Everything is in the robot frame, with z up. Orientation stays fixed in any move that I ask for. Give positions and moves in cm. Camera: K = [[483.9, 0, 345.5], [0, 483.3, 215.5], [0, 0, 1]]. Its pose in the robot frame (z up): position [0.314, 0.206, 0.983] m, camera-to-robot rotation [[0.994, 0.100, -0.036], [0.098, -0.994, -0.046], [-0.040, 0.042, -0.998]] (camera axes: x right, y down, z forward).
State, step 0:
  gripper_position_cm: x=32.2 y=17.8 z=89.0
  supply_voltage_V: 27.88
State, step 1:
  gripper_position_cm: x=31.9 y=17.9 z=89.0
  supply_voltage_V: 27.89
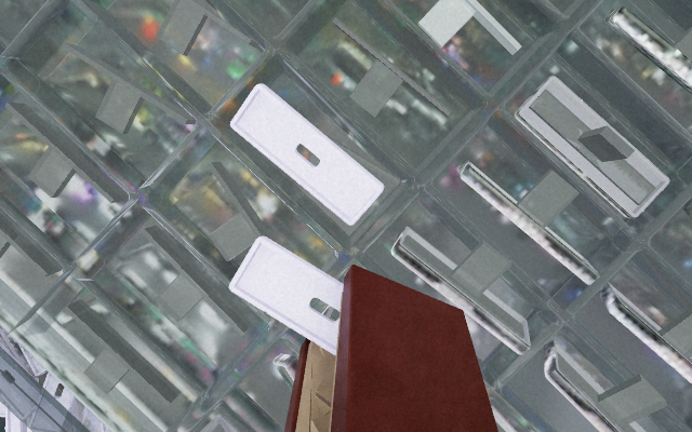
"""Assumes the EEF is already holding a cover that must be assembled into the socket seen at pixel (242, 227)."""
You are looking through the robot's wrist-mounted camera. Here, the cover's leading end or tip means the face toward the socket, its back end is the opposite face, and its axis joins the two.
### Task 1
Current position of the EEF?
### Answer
x=31.9 y=17.9 z=89.0
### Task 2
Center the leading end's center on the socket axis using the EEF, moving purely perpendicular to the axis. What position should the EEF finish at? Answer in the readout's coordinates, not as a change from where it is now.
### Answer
x=29.8 y=19.2 z=89.0
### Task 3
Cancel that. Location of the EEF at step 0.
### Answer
x=32.2 y=17.8 z=89.0
